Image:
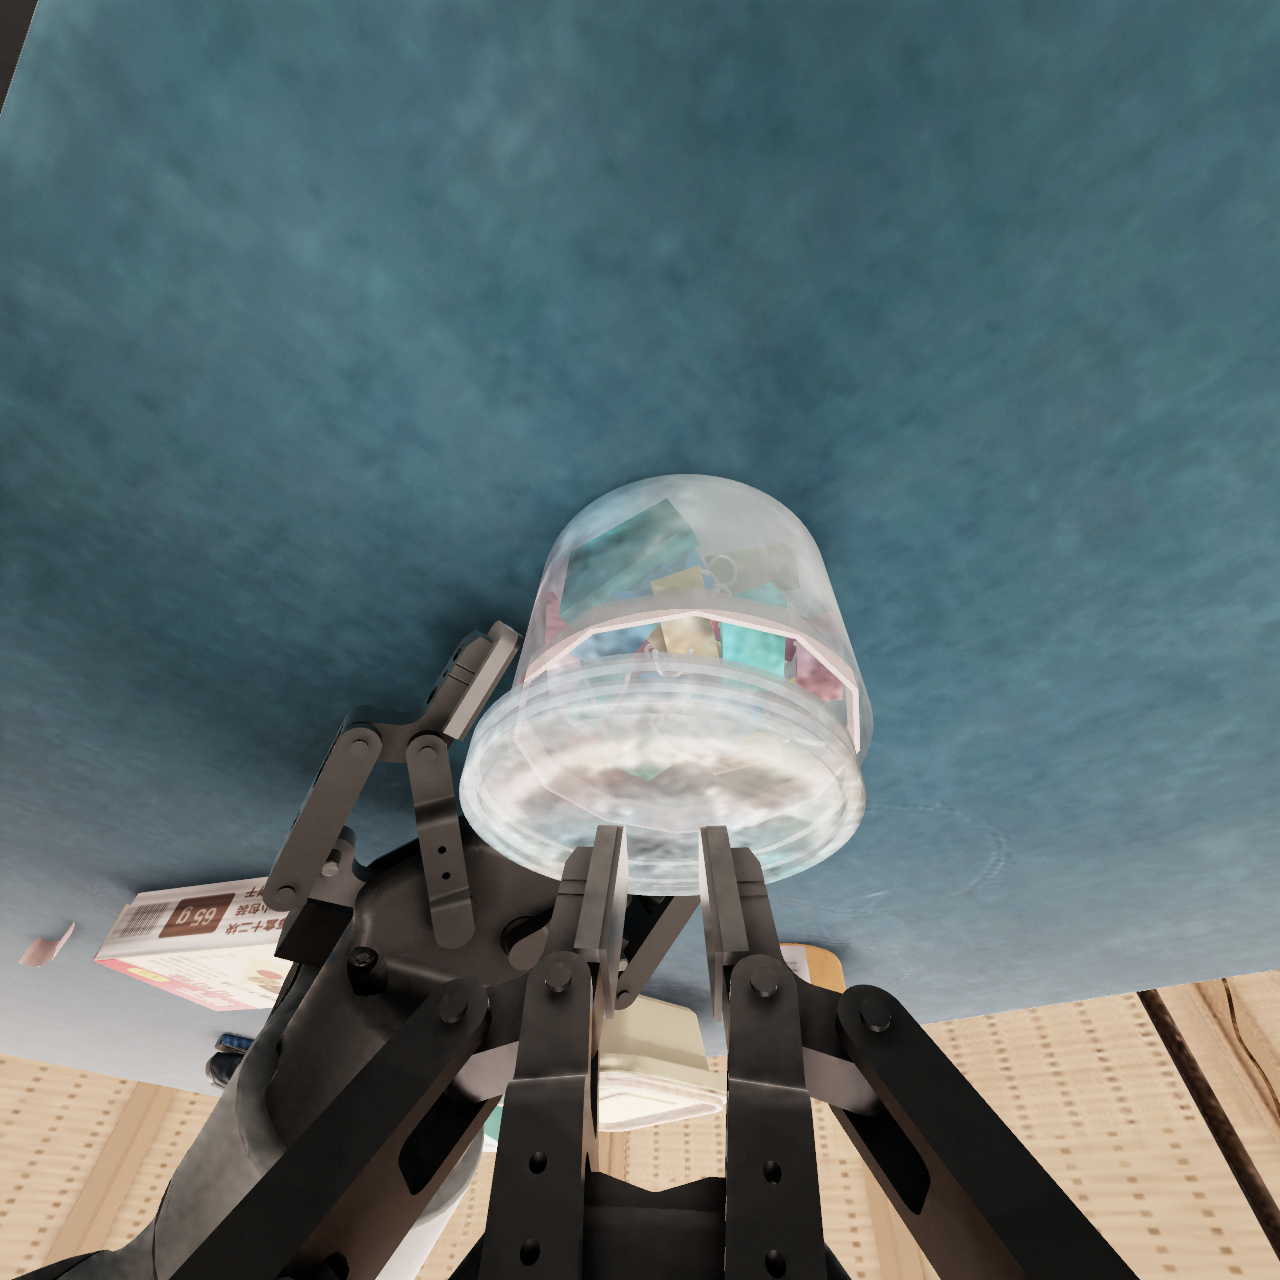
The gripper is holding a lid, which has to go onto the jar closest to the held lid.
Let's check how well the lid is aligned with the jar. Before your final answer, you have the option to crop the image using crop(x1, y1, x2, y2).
crop(310, 390, 1030, 1110)
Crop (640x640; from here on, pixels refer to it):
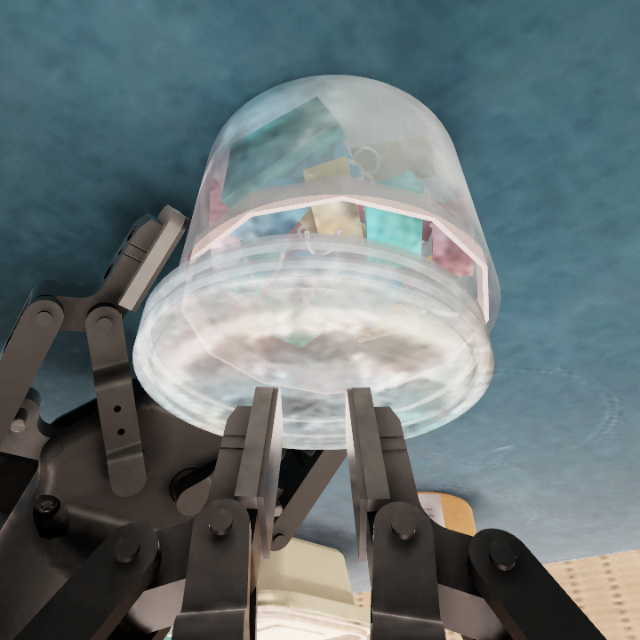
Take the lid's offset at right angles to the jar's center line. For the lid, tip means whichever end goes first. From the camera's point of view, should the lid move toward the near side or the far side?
Toward the near side.
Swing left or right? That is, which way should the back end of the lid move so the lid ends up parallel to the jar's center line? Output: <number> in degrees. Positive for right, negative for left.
0
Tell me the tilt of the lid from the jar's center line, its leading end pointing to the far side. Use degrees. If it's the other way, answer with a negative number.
-4
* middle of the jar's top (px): (335, 313)
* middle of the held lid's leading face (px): (311, 345)
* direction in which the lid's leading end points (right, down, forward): [0.03, -0.72, 0.69]
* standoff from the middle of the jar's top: 6.9 mm
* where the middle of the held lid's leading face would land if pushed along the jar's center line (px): (311, 327)
